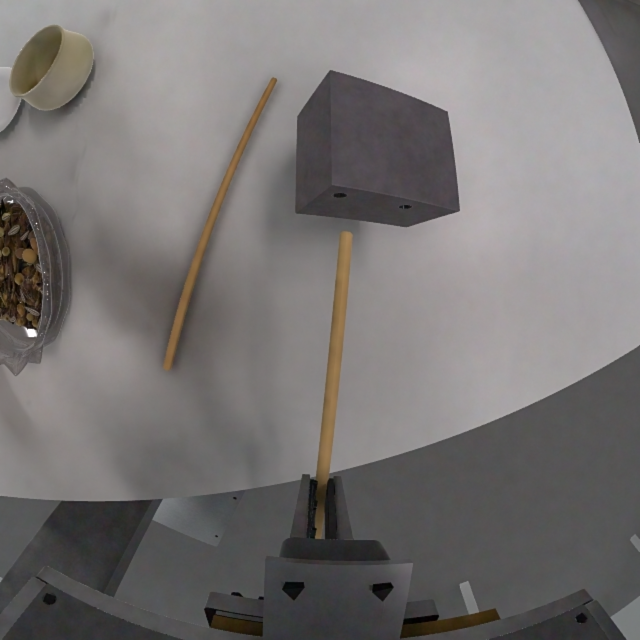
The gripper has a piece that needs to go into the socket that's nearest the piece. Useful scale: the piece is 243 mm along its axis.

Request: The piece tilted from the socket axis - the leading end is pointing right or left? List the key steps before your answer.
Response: Leading end at x=346, y=231
50 mm back along its center line: x=334, y=358
If it were straight, that would be at x=346, y=365
The difference has a component of 11.9 px left
At about 2.58 px/mm, that's 11.9 / 2.58 = 4.6 mm
Its rear end leans asin(4.6 / 50) = 5° that way, so its leading end points right
Answer: right
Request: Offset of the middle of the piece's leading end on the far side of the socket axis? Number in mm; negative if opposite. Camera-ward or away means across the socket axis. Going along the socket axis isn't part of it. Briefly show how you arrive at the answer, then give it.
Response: Leading end at x=346, y=231, socket at x=339, y=195
Gap along the axis ≈ 16.8 mm
Pushed straight in, it lands at x=345, y=189
Its miss has a component of 5.8 px to the near side
Scale that way ≈ 0.83 px/mm
Offset = 5.8 / 0.83 = 7.0 mm
Answer: -7.0
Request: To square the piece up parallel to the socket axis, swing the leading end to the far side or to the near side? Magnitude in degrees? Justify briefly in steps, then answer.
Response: If it were straight, the piece would be seen about 77° from end-on
It's seen about 88° from end-on
Its rear end leans 88 - 77 = 11° to the far side, so its leading end points to the near side
Answer: far side, 11°
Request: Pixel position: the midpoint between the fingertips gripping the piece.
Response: x=320, y=491
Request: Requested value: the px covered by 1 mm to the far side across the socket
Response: 0.8
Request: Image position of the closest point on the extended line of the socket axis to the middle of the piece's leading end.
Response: x=340, y=235
